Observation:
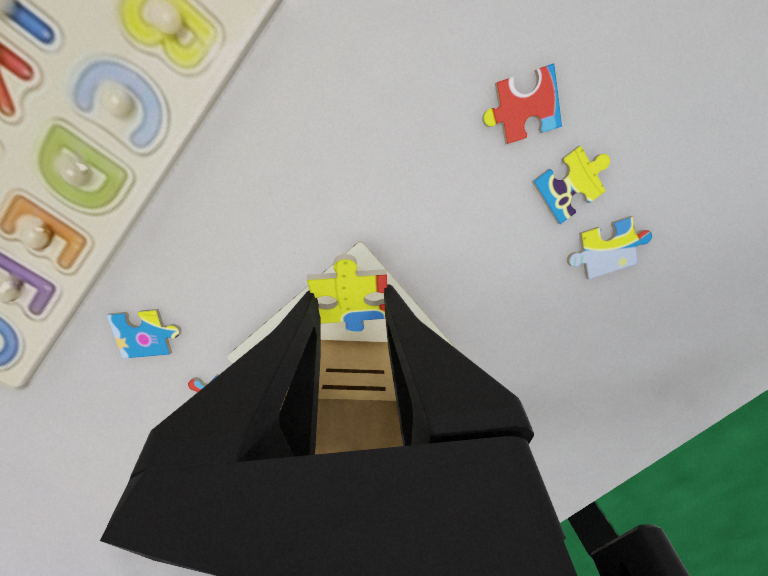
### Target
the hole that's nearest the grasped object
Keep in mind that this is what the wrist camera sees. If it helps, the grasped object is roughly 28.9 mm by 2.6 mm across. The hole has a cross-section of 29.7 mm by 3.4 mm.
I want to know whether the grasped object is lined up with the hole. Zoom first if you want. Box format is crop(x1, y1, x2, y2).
crop(230, 190, 490, 450)
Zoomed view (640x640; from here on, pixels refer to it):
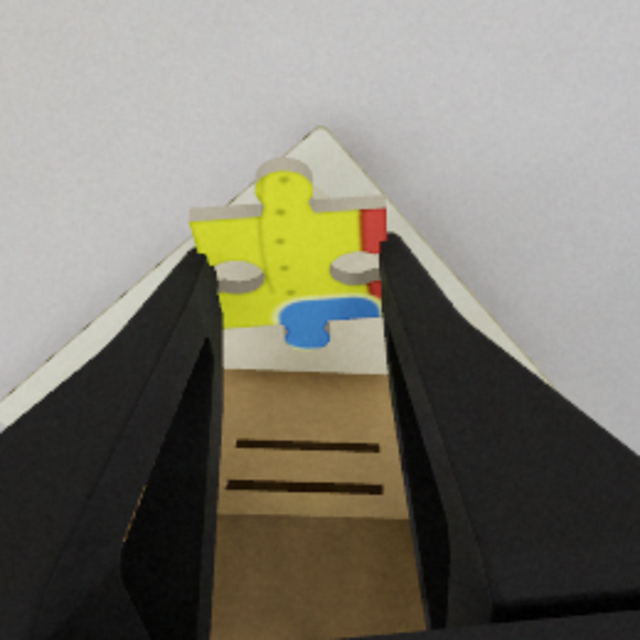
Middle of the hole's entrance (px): x=304, y=487
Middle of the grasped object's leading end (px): x=309, y=344
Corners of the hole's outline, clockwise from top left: x=227, y=479, x=382, y=484, x=383, y=494, x=224, y=490
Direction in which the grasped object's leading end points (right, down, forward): [0.02, 0.62, 0.78]
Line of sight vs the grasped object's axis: 32 degrees
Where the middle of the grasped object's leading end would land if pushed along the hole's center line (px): x=304, y=475

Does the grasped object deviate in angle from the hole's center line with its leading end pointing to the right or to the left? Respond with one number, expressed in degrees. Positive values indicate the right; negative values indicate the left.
+6

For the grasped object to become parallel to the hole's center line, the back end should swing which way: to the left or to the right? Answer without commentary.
Right

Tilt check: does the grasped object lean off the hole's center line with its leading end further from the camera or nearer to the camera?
Further

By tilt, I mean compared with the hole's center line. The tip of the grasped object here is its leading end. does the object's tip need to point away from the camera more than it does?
no

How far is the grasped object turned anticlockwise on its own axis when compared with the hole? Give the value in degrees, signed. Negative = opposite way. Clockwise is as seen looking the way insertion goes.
+3

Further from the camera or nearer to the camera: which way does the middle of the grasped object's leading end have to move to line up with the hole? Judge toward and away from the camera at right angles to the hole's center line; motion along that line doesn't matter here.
Nearer

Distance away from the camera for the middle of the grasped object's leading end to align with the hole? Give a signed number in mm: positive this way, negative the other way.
-3.8
